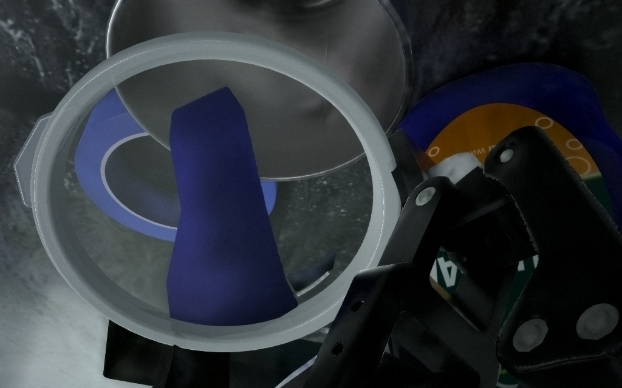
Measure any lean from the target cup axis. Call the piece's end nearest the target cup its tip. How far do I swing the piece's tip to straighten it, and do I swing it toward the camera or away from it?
20.8°, toward the camera

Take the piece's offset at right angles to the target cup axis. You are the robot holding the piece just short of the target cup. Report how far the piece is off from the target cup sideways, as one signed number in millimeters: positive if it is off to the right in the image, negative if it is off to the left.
-3.9 mm

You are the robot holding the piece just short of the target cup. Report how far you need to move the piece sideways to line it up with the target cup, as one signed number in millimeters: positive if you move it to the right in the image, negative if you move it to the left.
+3.9 mm

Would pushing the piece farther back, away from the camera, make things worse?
Yes

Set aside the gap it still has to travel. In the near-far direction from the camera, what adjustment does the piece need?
Move it nearer the camera.

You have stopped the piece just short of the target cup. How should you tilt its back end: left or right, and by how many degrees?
Left, 1.6°

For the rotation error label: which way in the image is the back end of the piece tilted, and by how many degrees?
Right, 1.6°

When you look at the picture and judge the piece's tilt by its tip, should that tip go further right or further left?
The tip should go further right.
